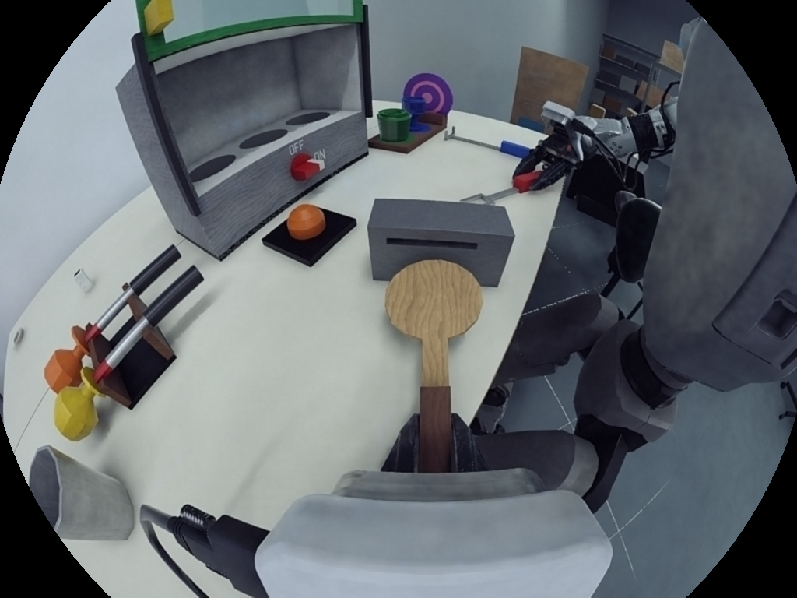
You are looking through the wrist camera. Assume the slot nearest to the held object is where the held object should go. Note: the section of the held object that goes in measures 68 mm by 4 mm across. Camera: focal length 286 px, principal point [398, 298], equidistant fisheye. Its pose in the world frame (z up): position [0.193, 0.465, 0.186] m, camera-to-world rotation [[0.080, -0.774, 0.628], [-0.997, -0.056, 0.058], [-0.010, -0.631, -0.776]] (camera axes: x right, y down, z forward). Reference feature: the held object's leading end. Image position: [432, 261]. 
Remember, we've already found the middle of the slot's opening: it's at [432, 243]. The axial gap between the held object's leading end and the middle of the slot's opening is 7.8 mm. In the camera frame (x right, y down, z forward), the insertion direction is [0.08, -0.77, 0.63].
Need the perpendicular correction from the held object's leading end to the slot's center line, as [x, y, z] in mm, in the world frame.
[0.0, 1.1, 11.7]

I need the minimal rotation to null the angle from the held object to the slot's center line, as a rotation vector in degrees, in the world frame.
[0, 4, -2]

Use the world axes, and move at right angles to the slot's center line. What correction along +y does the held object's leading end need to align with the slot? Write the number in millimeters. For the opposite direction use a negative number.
1

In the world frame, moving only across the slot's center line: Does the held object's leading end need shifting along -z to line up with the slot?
no

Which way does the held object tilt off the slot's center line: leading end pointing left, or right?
left

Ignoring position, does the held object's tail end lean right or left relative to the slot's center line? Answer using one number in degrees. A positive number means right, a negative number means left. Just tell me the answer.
2

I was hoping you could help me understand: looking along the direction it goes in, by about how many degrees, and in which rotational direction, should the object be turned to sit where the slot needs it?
6° clockwise

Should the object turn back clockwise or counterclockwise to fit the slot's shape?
clockwise

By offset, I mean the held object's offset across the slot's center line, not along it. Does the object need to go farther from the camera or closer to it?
Closer to the camera, by 12 mm.

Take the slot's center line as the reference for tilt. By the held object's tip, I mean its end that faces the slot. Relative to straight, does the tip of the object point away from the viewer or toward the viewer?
toward

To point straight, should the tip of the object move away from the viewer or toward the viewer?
away
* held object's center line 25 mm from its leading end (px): [433, 287]
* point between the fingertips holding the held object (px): [435, 416]
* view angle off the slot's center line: 40°
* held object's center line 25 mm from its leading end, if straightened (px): [432, 285]
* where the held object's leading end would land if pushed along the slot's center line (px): [432, 254]
